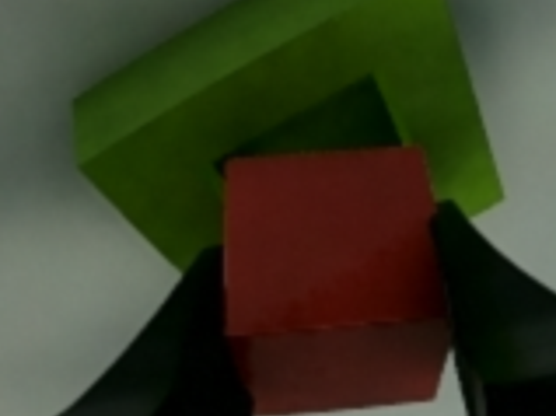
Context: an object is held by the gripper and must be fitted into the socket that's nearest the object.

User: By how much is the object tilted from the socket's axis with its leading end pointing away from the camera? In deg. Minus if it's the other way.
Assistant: -3
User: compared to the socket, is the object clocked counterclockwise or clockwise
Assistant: clockwise
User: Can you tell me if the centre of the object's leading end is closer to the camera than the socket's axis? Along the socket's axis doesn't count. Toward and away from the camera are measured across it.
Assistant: Yes
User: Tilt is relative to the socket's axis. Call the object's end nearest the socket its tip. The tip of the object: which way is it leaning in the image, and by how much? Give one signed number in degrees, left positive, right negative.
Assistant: -16°
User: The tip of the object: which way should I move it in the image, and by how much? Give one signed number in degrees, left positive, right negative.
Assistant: 16°
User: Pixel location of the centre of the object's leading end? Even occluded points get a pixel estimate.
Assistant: (325, 210)
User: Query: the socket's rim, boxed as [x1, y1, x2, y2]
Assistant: [196, 67, 433, 276]
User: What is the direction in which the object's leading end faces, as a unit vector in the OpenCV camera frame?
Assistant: [-0.15, -0.81, 0.57]
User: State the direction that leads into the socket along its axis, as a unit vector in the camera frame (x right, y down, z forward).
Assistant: [-0.40, -0.69, 0.61]
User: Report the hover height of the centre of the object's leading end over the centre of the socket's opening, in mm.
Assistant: 9.7
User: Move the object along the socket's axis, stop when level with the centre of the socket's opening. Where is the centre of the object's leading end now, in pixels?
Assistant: (312, 183)
